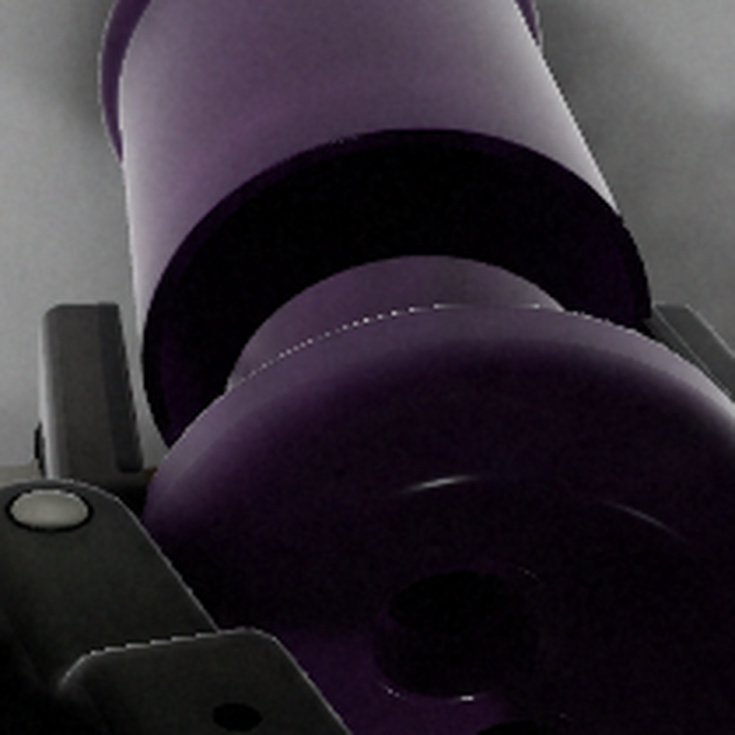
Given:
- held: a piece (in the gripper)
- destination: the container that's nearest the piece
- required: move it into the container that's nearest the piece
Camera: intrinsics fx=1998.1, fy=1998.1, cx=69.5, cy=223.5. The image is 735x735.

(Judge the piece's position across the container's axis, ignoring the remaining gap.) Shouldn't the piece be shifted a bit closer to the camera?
No
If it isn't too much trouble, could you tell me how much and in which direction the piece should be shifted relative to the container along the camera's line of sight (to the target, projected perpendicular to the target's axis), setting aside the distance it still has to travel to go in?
3 mm away from the camera
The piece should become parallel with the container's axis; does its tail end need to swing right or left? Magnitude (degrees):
right, 1°
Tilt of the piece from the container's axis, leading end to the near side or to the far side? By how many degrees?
near side, 1°
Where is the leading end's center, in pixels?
[408, 411]
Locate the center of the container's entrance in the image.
[395, 352]
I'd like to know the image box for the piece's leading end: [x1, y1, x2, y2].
[223, 256, 595, 551]
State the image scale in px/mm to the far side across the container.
9.7
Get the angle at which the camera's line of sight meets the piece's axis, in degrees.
39°
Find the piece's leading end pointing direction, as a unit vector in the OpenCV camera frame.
[-0.02, -0.53, 0.84]
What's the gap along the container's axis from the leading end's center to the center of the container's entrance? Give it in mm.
11 mm
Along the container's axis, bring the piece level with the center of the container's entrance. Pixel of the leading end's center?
[385, 328]
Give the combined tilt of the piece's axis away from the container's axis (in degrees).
1°
